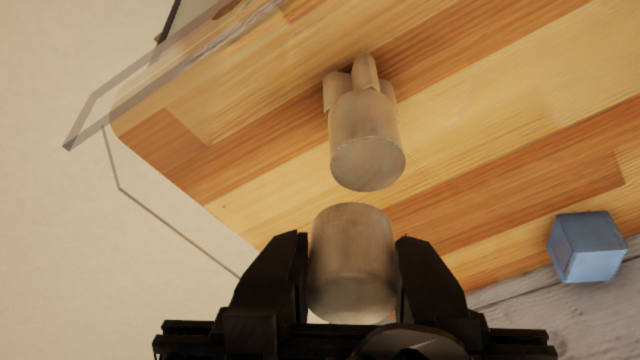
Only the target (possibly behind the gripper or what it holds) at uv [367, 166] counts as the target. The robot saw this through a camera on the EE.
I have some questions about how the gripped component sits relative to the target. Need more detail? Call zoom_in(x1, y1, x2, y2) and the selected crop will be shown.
zoom_in(200, 70, 490, 360)
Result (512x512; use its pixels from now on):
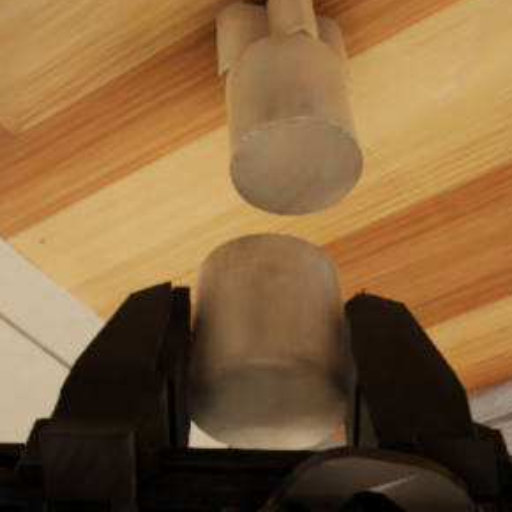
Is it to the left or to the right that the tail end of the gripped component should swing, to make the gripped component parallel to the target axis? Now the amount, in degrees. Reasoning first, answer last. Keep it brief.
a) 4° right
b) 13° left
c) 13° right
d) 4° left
Leading end at [268, 280]
30 mm back along its center line: [266, 408]
If it were straight, that would be at [279, 410]
The difference has a component of 12.3 px to the left
At about 5.69 px/mm, that's 12.3 / 5.69 = 2.2 mm
Its tail end leans asin(2.2 / 30) = 4° that way, so its leading end points to the right
Final answer: a
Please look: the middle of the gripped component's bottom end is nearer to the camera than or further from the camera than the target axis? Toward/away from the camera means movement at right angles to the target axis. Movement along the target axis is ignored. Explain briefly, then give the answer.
Leading end at [268, 280], target at [296, 169]
Gap along the axis ≈ 24.7 mm
Pushed straight on, it lands at [261, 194]
Its miss has a component of 21.4 px further from the camera
Scale that way ≈ 3.34 px/mm
Offset = 21.4 / 3.34 = 6.4 mm
Final answer: further
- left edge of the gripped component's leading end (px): [197, 283]
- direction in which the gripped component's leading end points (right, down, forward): [0.06, -0.68, 0.73]
